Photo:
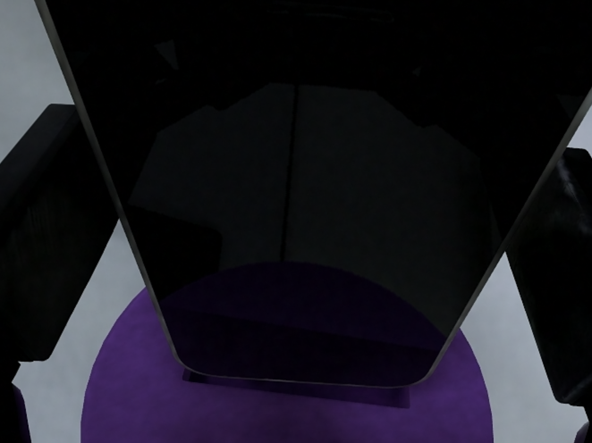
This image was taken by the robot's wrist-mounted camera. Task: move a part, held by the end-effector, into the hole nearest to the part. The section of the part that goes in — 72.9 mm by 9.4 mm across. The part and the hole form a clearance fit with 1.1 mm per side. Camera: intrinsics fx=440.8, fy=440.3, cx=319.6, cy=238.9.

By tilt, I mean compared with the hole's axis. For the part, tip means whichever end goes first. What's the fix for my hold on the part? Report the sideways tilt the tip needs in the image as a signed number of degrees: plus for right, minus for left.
-4°

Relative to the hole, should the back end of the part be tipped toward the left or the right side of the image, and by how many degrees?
Toward the right side, 4 degrees

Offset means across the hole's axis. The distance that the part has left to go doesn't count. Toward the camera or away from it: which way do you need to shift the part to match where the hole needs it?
Away

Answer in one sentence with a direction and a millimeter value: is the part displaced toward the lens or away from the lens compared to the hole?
It is displaced 3.1 mm toward the lens.

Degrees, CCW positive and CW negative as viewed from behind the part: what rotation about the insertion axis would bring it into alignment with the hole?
-2°

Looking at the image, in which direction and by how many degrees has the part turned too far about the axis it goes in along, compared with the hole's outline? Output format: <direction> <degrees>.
counterclockwise 2
